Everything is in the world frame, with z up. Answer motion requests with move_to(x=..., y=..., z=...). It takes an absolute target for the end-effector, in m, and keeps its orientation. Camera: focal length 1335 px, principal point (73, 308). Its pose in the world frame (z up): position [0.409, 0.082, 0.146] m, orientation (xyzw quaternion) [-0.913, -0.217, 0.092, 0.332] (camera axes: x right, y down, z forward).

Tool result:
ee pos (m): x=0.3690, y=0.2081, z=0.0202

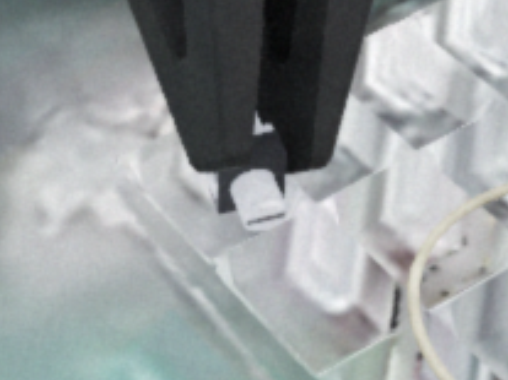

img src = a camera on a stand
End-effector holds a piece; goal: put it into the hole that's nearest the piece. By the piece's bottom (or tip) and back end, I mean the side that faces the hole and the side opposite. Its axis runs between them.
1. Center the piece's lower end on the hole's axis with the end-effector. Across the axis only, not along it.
move_to(x=0.3635, y=0.2099, z=0.0202)
